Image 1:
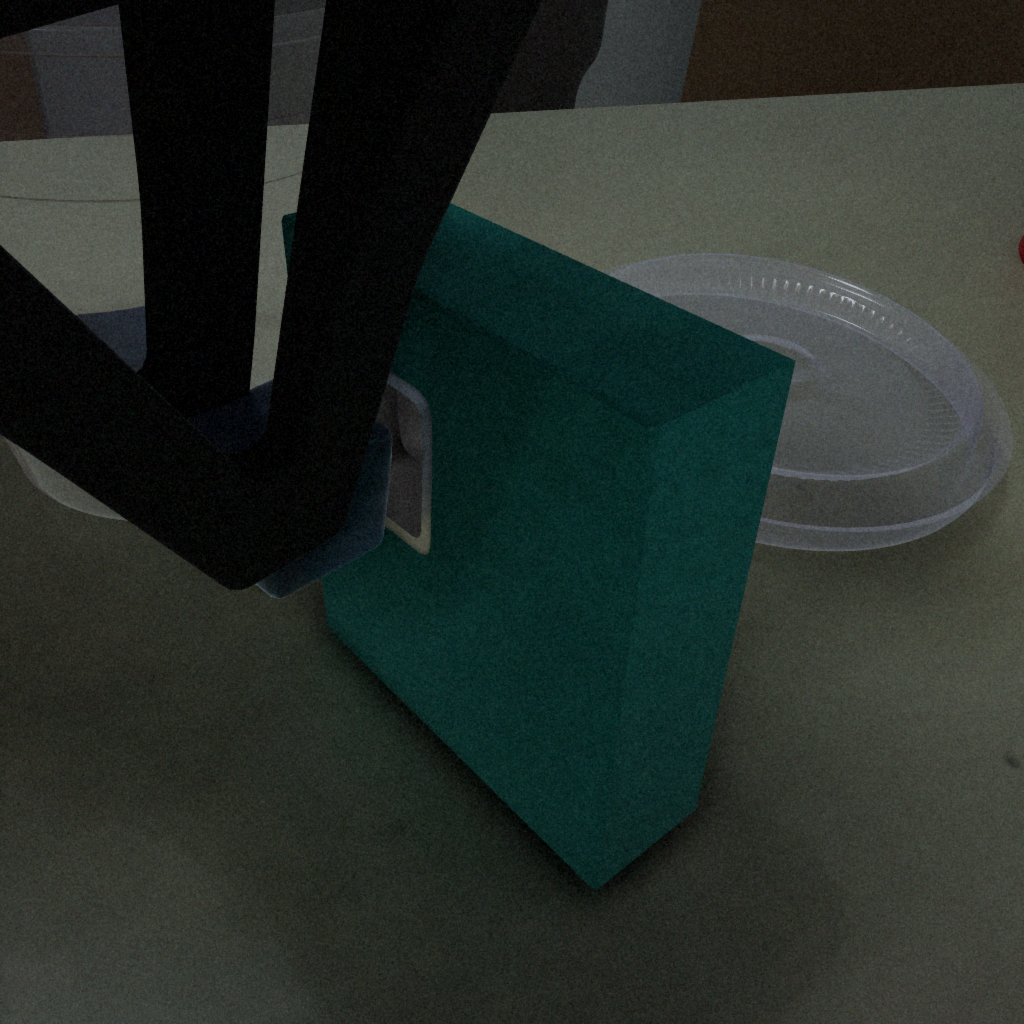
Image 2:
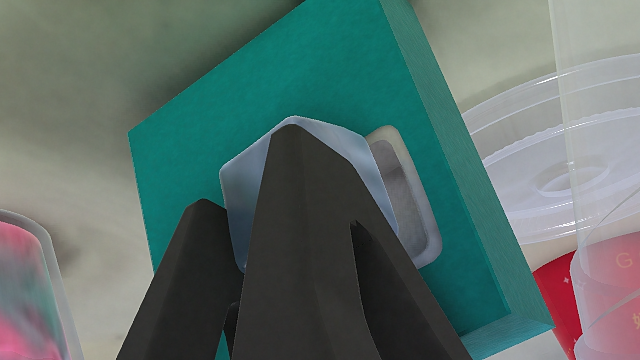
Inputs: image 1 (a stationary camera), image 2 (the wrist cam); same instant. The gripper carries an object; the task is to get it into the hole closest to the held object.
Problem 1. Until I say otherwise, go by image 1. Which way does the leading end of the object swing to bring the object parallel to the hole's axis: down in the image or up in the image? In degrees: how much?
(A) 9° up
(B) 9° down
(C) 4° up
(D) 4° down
D
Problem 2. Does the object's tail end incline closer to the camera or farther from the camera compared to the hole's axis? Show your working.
Leading end at (347, 455)
10 mm back along its center line: (281, 487)
If it were straight, that would be at (275, 484)
The difference has a component of 3.6 px closer to the camera
At about 3.11 px/mm, that's 3.6 / 3.11 = 1.2 mm
Its tail end leans asin(1.2 / 10) = 7° that way, so its leading end points farther from the camera
=> Closer
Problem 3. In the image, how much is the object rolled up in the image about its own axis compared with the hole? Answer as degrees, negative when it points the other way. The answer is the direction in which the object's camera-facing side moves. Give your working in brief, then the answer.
Across its leading end, its midline runs from (345, 393) to (348, 511)
Matched to the hole, that would run from (343, 392) to (350, 513)
So it's rolled about 3° down in the image
=> -3
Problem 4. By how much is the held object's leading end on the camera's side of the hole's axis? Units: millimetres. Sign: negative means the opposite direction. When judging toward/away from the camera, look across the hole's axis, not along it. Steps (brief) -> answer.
Image 1: leading end at (347, 455), hole at (372, 443)
Image 2: leading end at (344, 210), hole at (355, 219)
Let g be the gap along the axis, d the offset away from image 1's camera, and s the offset downward in image 1
s ≈ 0.2 mm
In image 1 it looks 3.4 mm out along the axis: 0.89 g + 0.45 d = 3.4
In image 2 it looks -0.6 mm across the axis (down is positive): -0.99 d - 0.12 s = -0.6
Solving: g = 3.5 mm, d = 0.6 mm
=> -0.6
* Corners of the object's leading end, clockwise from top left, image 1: (296, 363), (399, 425), (397, 545), (303, 480)
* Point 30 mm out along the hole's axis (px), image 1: (142, 536)
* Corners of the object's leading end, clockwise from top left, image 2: (289, 188), (372, 133), (407, 237), (316, 286)
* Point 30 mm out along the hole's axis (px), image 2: (232, 170)
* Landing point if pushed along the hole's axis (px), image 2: (356, 215)
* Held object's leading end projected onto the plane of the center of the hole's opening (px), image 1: (371, 445)
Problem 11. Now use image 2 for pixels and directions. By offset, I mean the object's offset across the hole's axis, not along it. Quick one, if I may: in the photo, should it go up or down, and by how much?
Down, 0.6 mm
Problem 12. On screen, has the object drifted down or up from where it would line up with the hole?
Up
